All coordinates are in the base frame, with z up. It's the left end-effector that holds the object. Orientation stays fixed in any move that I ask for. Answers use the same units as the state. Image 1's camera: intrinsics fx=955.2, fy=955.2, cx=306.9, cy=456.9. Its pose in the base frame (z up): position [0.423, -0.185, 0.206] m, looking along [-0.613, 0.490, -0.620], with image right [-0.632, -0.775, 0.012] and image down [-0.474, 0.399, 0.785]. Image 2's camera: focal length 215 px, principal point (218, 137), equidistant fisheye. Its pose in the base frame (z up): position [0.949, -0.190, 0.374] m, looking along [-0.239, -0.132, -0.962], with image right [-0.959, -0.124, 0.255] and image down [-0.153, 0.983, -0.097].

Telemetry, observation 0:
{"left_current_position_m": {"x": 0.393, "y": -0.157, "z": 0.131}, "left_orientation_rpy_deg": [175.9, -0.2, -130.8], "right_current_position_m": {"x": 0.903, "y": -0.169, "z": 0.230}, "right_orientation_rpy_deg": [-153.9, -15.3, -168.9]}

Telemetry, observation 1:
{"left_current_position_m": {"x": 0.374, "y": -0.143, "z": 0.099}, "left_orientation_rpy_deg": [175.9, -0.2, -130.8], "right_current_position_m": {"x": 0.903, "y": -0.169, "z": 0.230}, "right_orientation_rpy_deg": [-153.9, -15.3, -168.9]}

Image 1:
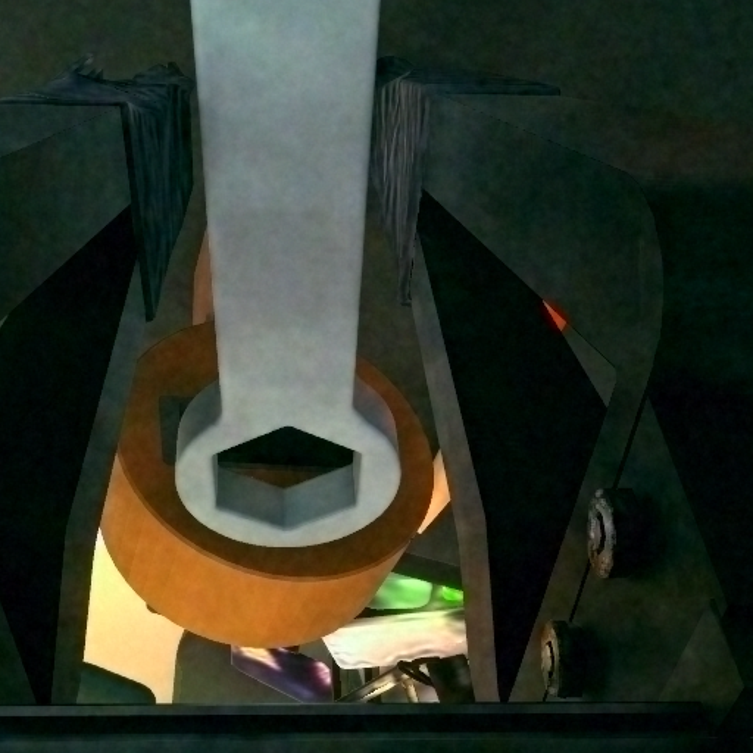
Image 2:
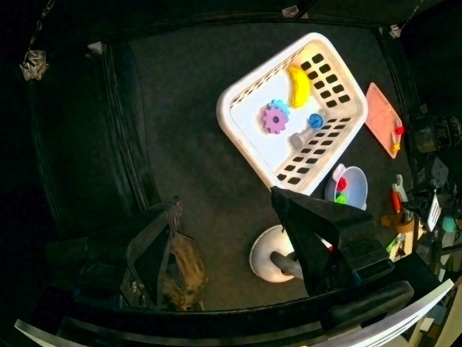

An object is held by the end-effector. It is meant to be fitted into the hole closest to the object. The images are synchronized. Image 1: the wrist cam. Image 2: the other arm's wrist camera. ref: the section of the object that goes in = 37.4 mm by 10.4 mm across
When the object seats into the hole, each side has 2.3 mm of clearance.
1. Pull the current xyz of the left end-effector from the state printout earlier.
{"x": 0.374, "y": -0.143, "z": 0.099}
